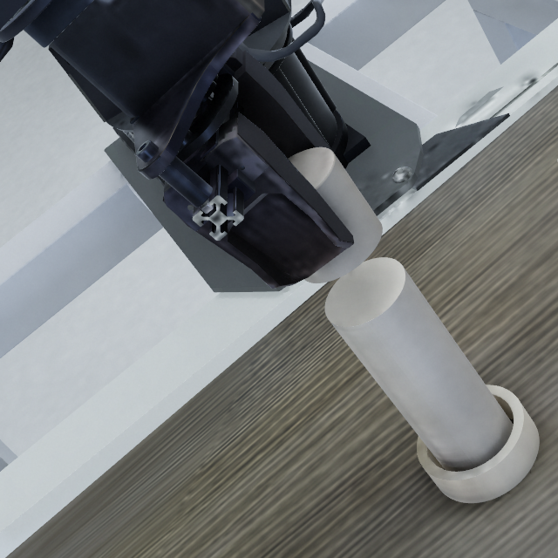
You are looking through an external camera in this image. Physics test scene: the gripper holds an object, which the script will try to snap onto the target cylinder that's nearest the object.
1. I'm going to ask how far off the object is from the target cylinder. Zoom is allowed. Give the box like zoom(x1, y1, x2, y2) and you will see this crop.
zoom(220, 200, 440, 420)
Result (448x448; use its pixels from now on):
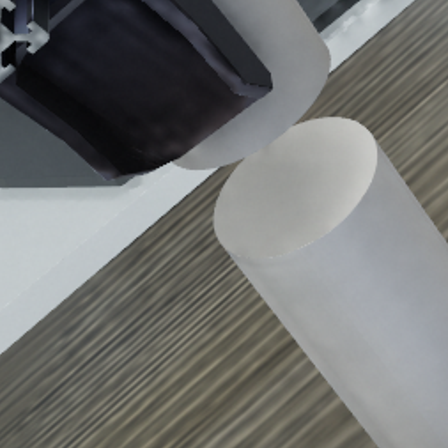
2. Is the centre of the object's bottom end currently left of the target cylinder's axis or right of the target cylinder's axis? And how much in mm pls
2 mm right
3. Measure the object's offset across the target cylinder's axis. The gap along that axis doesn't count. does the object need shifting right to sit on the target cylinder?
no
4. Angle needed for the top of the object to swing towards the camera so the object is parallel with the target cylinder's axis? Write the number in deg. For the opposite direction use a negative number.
5
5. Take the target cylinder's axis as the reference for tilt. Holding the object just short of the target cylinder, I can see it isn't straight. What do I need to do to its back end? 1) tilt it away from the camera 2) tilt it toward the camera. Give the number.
2
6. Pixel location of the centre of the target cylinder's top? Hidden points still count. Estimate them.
[293, 186]
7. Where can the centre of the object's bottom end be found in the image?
[246, 100]
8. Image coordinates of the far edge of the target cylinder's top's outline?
[262, 142]
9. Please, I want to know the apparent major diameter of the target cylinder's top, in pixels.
184
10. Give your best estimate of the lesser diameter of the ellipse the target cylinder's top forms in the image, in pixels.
110
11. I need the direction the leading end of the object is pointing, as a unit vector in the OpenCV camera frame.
[0.53, 0.70, 0.49]
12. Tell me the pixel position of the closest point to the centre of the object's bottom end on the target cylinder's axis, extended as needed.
[236, 107]
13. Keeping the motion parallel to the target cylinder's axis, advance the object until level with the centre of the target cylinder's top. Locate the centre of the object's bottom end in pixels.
[303, 179]
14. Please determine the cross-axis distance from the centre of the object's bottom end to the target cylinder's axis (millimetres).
2
